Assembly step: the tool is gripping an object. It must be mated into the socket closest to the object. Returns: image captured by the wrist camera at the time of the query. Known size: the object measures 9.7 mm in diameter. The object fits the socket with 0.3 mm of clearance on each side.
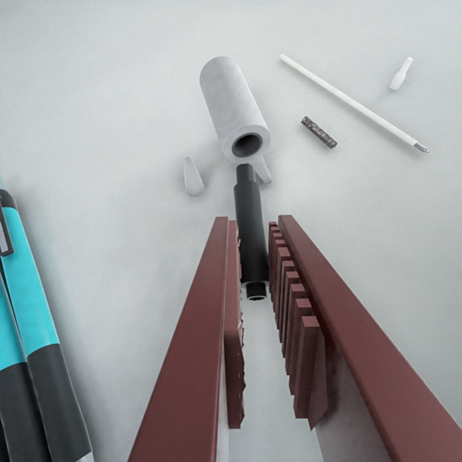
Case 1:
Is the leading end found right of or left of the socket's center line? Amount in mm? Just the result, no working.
Left, 4.1 mm
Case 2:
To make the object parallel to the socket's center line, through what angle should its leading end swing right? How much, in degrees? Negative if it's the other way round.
-12
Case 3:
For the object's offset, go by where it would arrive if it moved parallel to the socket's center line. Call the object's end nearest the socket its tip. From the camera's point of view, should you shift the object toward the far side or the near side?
The near side
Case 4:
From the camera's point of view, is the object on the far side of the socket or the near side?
The far side
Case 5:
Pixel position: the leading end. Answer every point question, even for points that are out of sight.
(244, 169)
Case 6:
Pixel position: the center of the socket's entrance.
(247, 145)
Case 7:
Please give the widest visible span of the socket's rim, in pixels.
28 px
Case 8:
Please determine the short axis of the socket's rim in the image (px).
19 px
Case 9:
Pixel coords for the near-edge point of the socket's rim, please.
(243, 136)
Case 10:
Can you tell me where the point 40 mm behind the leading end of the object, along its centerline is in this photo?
(254, 272)
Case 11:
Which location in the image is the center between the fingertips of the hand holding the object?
(253, 251)
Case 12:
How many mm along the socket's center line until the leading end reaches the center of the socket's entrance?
8.4 mm
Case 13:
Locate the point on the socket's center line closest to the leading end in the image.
(253, 161)
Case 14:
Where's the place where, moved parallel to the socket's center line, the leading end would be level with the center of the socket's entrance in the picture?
(238, 153)
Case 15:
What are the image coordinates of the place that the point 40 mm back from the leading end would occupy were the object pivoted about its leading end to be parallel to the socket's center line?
(281, 267)
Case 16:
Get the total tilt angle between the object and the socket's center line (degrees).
12°
